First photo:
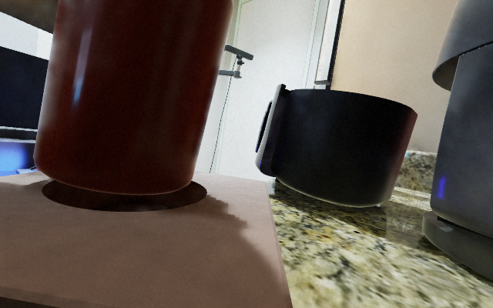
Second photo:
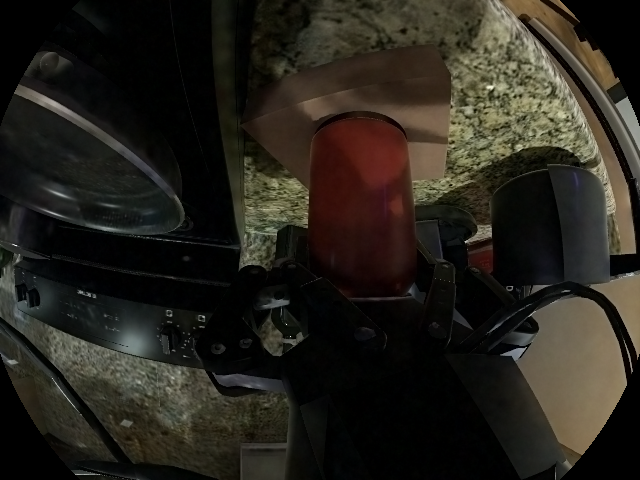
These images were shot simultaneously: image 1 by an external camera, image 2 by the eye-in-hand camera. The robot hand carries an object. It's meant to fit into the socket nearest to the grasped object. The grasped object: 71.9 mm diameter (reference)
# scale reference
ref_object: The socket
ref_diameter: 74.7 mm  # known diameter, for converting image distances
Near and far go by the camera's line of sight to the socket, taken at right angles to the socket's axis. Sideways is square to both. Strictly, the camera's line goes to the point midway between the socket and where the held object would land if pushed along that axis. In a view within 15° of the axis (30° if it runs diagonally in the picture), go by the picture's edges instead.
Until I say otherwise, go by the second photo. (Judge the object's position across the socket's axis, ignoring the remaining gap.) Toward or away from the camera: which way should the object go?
Away from the camera

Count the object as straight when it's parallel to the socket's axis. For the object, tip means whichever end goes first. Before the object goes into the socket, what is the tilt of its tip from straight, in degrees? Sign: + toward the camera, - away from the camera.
+7°
